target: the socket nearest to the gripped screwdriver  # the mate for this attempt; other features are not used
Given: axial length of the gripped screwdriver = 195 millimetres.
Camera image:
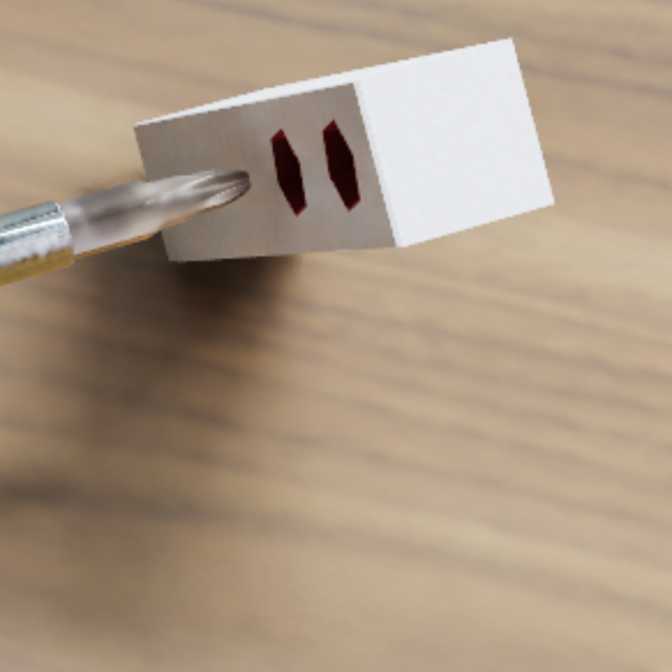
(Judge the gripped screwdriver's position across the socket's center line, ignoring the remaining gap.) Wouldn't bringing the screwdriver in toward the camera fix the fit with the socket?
Yes
